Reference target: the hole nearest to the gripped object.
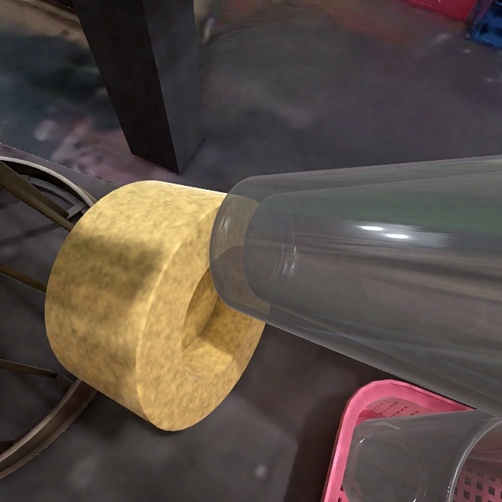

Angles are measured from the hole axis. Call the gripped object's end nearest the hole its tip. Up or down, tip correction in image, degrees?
Up 4°
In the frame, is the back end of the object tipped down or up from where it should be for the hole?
up
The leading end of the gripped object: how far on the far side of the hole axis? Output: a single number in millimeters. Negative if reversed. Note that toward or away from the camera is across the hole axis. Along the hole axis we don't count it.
-9
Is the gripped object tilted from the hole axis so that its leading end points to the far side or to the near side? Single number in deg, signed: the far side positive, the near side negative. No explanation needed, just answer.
7
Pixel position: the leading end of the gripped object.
(250, 244)
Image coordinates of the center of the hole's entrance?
(226, 312)
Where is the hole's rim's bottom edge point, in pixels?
(205, 379)
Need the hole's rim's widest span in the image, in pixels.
142 px
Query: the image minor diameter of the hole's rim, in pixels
65 px
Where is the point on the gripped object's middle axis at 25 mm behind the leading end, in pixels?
(307, 252)
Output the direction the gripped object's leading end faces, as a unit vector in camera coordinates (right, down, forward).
[-0.83, -0.14, 0.54]
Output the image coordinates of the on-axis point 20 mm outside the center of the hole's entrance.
(268, 327)
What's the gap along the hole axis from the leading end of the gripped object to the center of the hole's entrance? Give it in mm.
6 mm
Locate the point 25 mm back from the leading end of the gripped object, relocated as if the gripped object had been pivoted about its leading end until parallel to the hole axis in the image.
(309, 259)
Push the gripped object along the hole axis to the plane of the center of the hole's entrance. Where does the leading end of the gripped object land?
(238, 241)
